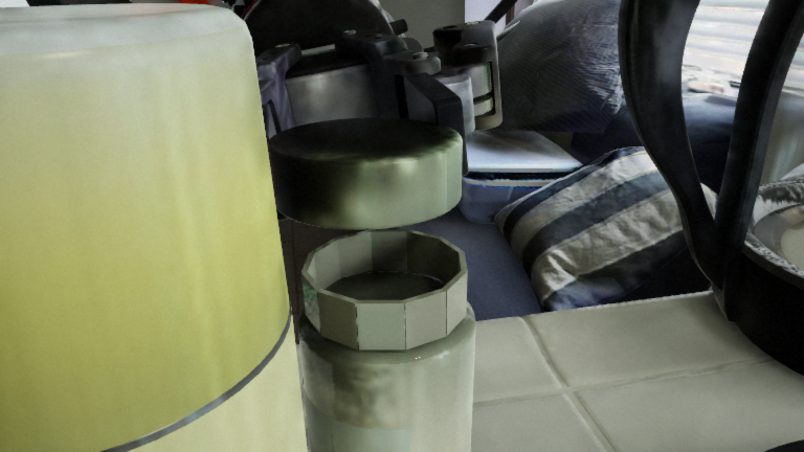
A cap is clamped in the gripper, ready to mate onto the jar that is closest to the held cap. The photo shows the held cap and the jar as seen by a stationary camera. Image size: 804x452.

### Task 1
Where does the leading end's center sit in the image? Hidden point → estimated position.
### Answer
(367, 196)

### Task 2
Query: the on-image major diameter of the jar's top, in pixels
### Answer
165 px

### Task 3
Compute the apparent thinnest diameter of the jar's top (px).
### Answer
75 px

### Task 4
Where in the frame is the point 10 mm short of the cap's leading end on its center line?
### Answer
(365, 155)

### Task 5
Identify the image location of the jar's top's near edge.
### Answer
(387, 304)

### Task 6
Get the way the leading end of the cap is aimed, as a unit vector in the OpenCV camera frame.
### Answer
[0.02, 0.93, 0.38]

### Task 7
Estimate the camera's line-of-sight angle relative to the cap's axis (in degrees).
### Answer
71°

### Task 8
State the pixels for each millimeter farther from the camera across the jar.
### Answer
1.9

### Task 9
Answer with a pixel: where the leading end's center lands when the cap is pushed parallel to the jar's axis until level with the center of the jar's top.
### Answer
(369, 246)

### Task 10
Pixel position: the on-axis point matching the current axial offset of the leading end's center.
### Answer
(382, 208)

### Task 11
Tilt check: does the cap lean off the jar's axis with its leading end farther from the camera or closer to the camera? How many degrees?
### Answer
closer, 1°

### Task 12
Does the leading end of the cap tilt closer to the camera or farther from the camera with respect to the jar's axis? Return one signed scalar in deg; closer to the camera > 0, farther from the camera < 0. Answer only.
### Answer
1

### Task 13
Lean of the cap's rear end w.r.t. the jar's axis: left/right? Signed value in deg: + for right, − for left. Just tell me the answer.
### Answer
0

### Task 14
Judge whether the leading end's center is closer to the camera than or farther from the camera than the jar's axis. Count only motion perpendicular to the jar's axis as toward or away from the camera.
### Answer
farther

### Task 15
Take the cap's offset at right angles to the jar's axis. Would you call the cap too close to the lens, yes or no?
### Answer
No

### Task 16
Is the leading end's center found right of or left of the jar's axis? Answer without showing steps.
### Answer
left

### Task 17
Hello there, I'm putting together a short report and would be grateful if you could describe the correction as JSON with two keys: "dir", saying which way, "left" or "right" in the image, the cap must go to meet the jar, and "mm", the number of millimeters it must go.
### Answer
{"dir": "right", "mm": 3}

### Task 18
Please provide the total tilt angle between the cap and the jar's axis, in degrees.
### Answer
1°
